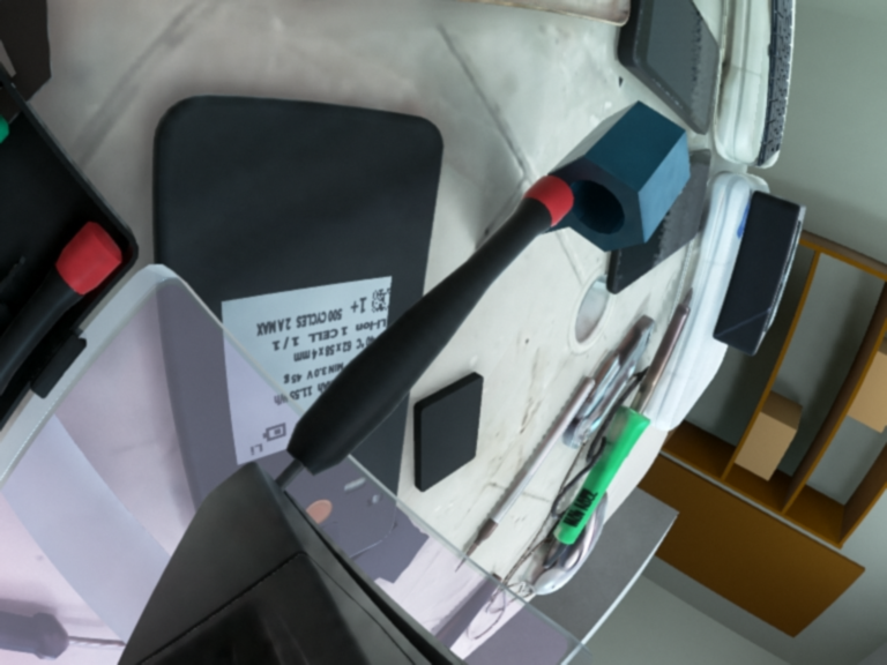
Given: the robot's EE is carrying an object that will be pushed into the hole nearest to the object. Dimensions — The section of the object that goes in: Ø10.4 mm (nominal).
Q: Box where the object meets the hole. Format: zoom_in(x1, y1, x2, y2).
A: zoom_in(430, 80, 690, 340)
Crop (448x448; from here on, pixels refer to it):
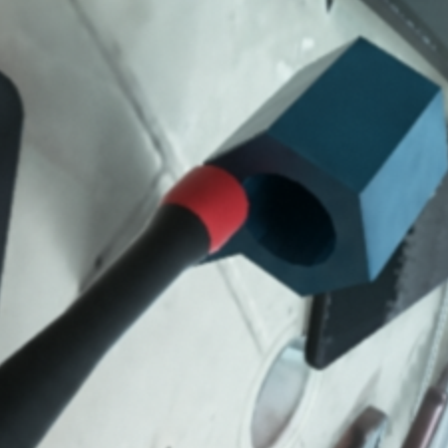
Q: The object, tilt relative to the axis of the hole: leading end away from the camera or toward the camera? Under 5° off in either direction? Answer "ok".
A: away
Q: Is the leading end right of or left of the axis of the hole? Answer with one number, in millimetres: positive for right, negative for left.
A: -9.4
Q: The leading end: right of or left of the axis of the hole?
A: left
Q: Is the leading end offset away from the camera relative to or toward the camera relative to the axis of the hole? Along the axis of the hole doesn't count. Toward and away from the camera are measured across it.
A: away
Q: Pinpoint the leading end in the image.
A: (216, 195)
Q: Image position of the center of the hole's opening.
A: (285, 221)
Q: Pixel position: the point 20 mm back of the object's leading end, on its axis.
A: (145, 269)
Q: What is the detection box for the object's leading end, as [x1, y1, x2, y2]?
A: [183, 161, 251, 227]
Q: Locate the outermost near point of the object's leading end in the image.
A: (235, 172)
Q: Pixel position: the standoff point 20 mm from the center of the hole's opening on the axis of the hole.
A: (207, 312)
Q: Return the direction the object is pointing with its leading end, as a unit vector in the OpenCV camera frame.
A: [0.59, -0.65, 0.47]
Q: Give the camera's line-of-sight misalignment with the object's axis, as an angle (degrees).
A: 39°
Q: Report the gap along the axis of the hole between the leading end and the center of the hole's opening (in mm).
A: 2.1 mm
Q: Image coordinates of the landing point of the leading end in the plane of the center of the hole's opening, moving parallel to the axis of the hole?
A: (224, 187)
